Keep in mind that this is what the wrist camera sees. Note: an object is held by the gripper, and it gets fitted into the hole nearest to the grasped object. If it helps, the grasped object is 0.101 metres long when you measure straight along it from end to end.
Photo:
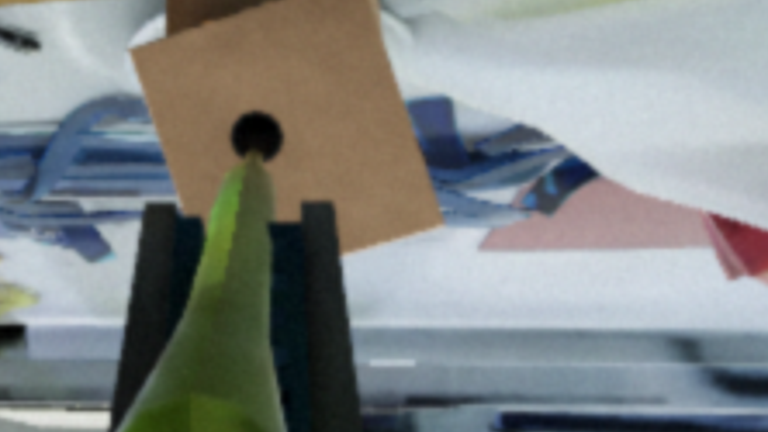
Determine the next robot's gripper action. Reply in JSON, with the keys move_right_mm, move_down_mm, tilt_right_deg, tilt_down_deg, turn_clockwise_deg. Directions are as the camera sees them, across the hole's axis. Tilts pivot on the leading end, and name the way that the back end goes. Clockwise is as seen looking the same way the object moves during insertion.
{"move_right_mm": 0.2, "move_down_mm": -0.1, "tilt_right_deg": 1, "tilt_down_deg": 0, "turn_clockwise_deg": 0}
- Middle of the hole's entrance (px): [256, 137]
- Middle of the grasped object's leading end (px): [253, 159]
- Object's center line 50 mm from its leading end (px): [240, 235]
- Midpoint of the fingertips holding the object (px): [242, 245]
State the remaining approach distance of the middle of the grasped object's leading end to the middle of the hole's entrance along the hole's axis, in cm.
Unclear from nearly end-on: about 1.8 to 3.6 cm. A side view would help.
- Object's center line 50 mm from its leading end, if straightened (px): [245, 233]
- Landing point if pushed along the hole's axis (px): [255, 138]
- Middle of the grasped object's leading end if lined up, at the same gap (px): [254, 158]
